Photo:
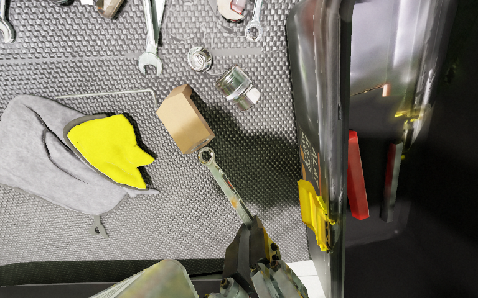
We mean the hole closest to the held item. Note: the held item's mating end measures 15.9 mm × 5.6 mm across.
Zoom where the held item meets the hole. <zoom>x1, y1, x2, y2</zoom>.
<zoom>150, 120, 250, 220</zoom>
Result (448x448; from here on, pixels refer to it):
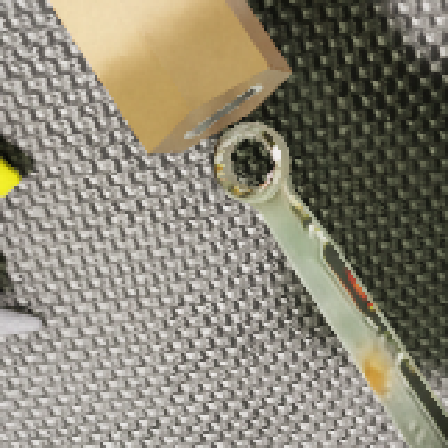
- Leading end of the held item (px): (230, 129)
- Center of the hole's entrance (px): (223, 112)
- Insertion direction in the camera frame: [-0.56, -0.82, 0.09]
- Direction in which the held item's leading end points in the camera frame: [-0.54, -0.83, 0.12]
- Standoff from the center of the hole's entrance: 3.4 mm
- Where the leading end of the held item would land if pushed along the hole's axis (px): (221, 116)

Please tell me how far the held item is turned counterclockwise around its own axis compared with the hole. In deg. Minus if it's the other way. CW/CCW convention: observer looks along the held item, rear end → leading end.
8

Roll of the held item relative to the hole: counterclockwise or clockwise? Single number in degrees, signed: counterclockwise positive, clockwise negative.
8

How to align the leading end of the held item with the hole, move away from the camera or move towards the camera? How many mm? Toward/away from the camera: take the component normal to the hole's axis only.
Hard to tell from this view: somewhere between 5.0 mm towards and 6.0 mm away. A closer look or another angle would help.

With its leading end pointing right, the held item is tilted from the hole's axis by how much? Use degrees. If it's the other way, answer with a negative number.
1

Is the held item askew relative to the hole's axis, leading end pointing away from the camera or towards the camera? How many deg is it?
Away, 2 degrees

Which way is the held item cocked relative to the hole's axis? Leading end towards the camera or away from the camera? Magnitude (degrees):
Away, 2 degrees
